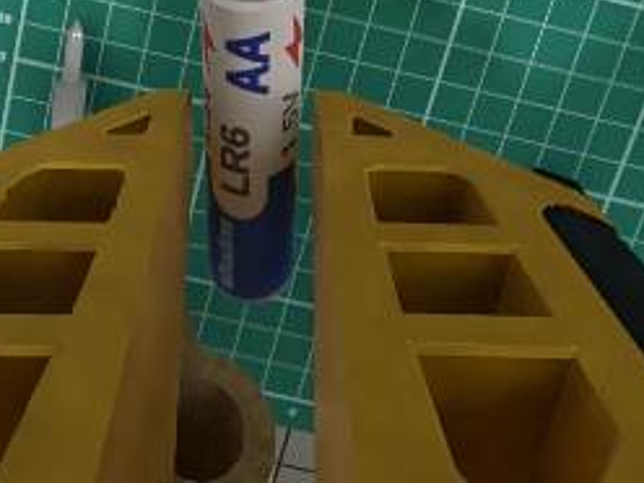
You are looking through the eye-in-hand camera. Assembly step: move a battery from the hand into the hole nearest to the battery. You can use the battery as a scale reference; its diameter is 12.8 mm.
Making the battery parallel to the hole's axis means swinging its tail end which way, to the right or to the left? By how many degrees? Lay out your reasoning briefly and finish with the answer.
Leading end at (251,265)
30 mm back along its center line: (252,103)
If it were straight, that would be at (298,86)
The difference has a component of 39.3 px to the left
At about 7.42 px/mm, that's 39.3 / 7.42 = 5.3 mm
Its tail end leans asin(5.3 / 30) = 10° that way, so its leading end points to the right
=> 10° right
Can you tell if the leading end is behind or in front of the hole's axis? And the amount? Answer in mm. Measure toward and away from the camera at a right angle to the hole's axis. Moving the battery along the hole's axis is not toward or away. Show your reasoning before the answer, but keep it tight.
Leading end at (251,265), hole at (198,426)
Gap along the axis ≈ 30.6 mm
Pushed straight in, it lands at (208,427)
Its miss has a component of 3.4 px away from the viewer
Scale that way ≈ 6.6 px/mm
Offset = 3.4 / 6.6 = 0.5 mm
=> 0.5 mm behind
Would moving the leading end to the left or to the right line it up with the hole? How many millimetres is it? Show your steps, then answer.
Leading end at (251,265), hole at (198,426)
Gap along the axis ≈ 30.6 mm
Pushed straight in, it lands at (208,427)
Its miss has a component of 10.2 px to the right
Scale that way ≈ 6.45 px/mm
Offset = 10.2 / 6.45 = 1.6 mm
=> 1.6 mm left
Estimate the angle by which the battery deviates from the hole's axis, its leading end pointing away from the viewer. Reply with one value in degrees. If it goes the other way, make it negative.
11
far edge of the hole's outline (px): (210,381)
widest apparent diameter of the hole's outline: 105 px
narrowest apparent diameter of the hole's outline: 93 px
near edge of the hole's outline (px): (184,478)
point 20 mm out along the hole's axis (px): (225,323)
